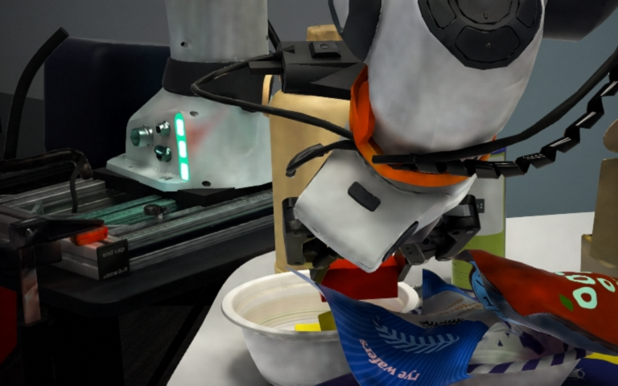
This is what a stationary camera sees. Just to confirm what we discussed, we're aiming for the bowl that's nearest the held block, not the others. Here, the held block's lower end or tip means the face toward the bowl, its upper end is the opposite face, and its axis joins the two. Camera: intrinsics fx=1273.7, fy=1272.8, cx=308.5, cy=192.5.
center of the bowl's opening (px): [320, 299]
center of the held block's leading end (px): [357, 294]
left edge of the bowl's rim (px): [231, 302]
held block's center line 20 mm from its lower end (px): [357, 269]
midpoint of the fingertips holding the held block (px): [354, 273]
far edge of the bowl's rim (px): [320, 271]
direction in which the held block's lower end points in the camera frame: [0.03, 0.97, 0.26]
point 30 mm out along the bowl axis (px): [318, 263]
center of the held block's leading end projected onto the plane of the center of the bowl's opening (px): [358, 306]
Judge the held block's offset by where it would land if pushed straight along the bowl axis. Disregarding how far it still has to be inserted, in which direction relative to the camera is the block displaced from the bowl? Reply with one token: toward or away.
toward
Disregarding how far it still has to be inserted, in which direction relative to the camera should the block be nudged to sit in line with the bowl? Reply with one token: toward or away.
away
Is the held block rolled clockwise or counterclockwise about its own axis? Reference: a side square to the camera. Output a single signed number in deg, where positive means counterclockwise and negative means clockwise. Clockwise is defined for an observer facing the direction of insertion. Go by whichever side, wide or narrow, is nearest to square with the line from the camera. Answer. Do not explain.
7
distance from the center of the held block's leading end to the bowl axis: 35.2 mm
